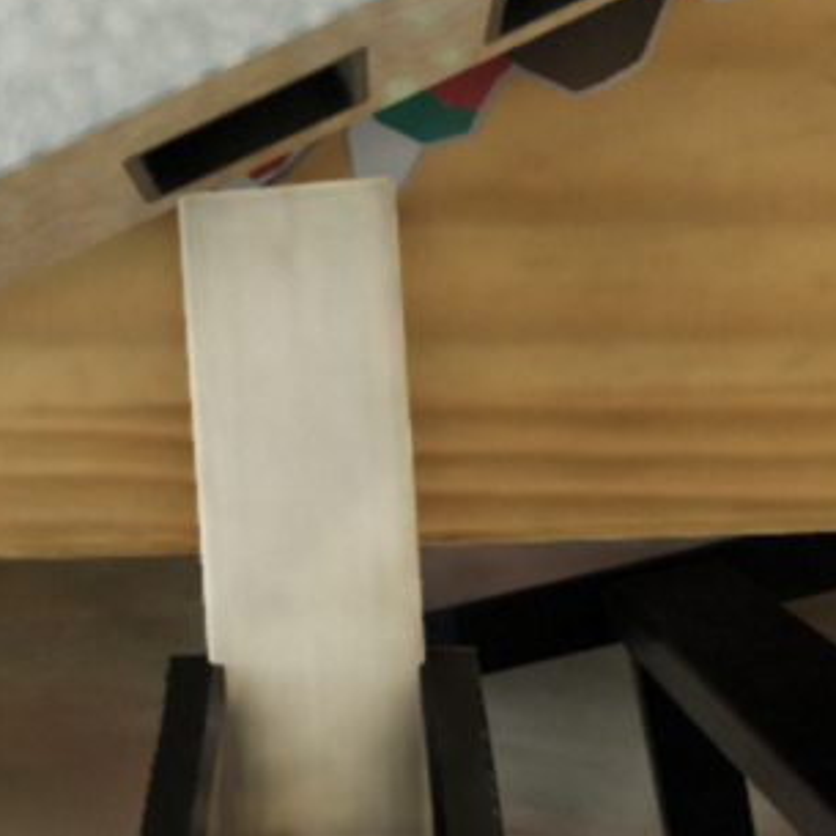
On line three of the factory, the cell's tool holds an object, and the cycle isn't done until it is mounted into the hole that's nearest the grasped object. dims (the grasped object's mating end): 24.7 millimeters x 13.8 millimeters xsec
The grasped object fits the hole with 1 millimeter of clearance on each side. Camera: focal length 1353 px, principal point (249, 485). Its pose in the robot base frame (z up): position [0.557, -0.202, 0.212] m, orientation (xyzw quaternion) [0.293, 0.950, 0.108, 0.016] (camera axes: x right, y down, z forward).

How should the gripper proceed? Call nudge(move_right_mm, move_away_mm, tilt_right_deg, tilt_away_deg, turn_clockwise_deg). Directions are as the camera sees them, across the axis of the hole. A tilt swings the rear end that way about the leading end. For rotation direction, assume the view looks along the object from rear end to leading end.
nudge(-0.8, 0.2, 21, -4, 2)
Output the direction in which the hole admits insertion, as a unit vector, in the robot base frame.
[-0.16, -0.94, -0.31]
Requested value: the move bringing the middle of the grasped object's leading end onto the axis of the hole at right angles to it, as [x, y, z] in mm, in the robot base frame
[0.8, -0.1, -0.2]
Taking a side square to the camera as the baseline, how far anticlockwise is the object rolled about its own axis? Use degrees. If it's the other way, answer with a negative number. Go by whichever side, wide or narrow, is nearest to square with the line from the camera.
4
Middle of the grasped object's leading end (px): (289, 195)
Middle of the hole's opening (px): (250, 129)
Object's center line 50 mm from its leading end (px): (316, 617)
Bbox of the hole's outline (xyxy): [137, 55, 354, 196]
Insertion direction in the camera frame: [-0.41, -0.91, 0.10]
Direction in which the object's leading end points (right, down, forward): [-0.07, -1.00, -0.01]
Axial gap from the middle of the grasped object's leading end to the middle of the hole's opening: 9.3 mm
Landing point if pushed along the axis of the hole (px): (257, 126)
